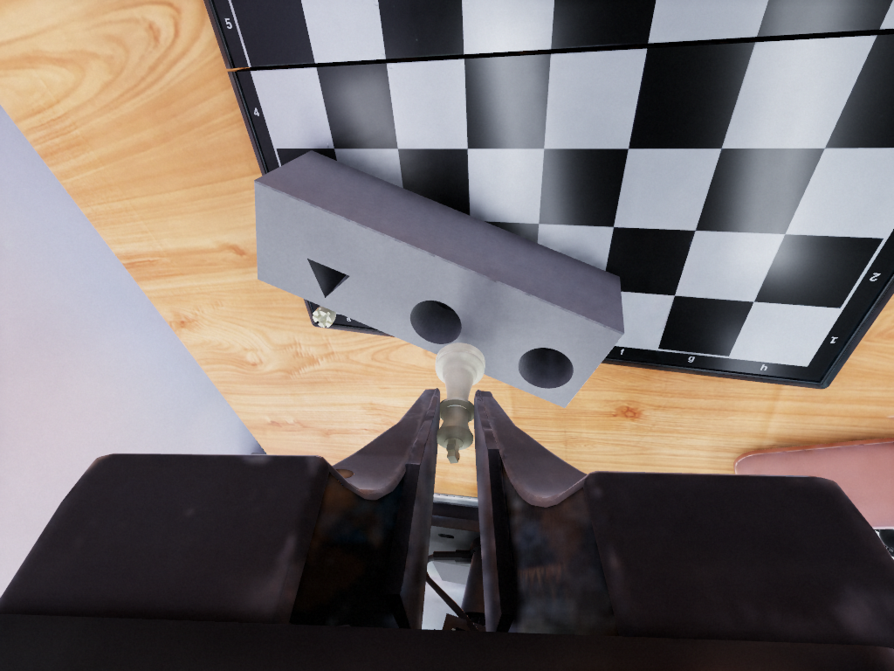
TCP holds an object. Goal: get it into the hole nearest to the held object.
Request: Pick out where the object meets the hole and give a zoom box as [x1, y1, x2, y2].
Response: [290, 260, 570, 540]
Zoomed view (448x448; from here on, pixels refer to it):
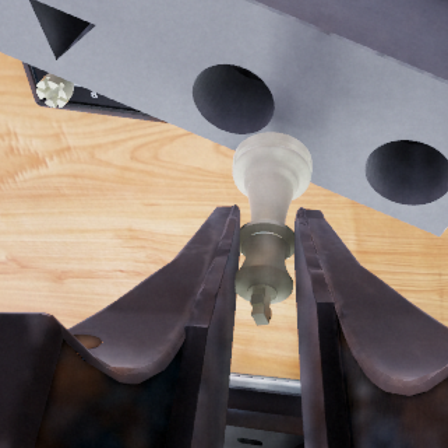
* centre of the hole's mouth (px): (232, 100)
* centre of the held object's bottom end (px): (272, 161)
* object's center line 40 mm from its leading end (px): (262, 295)
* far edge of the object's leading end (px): (260, 187)
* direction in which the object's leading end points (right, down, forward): [0.08, -0.63, 0.77]
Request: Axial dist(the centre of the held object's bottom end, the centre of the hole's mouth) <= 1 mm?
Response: no
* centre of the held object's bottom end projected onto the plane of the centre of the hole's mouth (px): (288, 119)
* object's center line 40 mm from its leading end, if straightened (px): (224, 288)
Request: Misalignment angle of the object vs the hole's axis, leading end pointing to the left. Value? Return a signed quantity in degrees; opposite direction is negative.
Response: 10.8
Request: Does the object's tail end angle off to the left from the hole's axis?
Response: no
